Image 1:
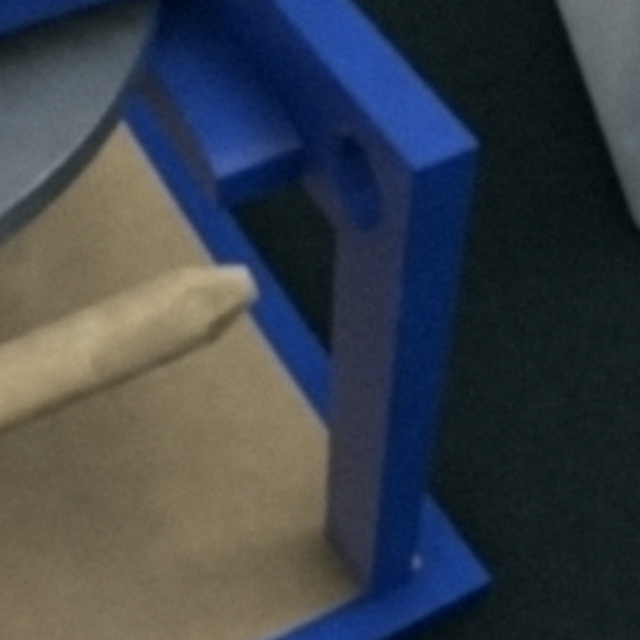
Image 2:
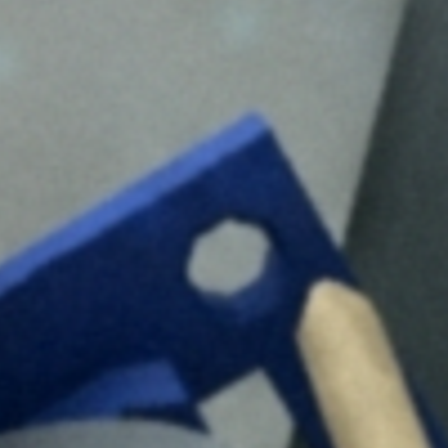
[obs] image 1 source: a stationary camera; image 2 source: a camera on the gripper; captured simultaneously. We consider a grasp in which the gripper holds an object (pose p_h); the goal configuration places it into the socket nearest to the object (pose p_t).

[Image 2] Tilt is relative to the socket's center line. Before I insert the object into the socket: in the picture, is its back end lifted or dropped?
Dropped
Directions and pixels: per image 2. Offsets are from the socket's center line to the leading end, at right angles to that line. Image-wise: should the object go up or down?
Down
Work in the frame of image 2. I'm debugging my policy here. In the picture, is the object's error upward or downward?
Upward
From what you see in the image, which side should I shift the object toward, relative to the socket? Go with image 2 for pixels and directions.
The left
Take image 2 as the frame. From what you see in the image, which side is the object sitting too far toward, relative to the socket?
The right
